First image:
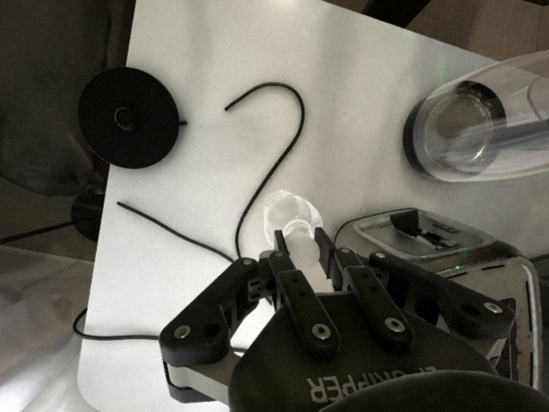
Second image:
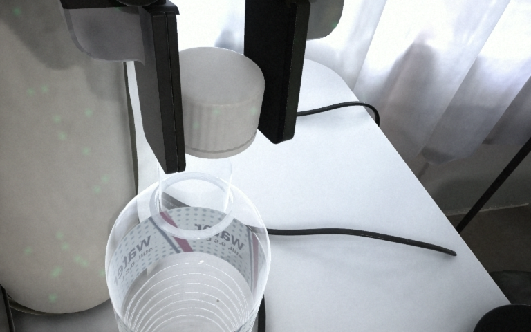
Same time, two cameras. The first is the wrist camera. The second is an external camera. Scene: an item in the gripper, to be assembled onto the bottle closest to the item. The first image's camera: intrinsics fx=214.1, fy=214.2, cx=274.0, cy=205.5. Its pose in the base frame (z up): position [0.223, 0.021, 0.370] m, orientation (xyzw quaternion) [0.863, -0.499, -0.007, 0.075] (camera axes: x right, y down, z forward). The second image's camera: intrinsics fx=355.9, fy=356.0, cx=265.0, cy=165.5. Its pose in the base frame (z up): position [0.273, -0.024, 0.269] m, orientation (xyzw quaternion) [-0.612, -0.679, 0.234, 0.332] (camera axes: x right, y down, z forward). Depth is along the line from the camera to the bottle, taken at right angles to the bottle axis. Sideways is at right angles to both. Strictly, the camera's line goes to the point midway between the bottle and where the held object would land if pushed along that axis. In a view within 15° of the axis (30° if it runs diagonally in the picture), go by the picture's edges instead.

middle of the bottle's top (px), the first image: (301, 239)
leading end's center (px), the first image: (297, 248)
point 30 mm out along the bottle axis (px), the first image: (308, 251)
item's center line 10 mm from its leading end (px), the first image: (300, 251)
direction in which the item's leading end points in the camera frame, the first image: [-0.10, -0.07, 0.99]
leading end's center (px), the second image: (210, 124)
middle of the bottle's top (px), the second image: (196, 165)
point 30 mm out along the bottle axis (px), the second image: (200, 78)
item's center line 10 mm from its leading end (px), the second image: (212, 97)
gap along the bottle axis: 0.012 m
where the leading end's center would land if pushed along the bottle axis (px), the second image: (208, 154)
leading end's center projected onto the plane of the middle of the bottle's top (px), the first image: (295, 243)
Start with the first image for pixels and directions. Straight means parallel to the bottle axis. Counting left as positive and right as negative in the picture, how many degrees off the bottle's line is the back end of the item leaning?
-4°
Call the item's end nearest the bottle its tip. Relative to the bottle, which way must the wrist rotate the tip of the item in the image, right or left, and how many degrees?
Right, 4 degrees
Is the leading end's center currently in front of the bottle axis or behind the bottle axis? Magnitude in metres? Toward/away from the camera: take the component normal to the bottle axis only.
0.000 m
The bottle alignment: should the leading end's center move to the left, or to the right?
right
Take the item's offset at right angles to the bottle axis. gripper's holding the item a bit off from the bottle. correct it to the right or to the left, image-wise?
to the right
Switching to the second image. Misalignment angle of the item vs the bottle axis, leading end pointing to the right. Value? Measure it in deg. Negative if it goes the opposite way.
0
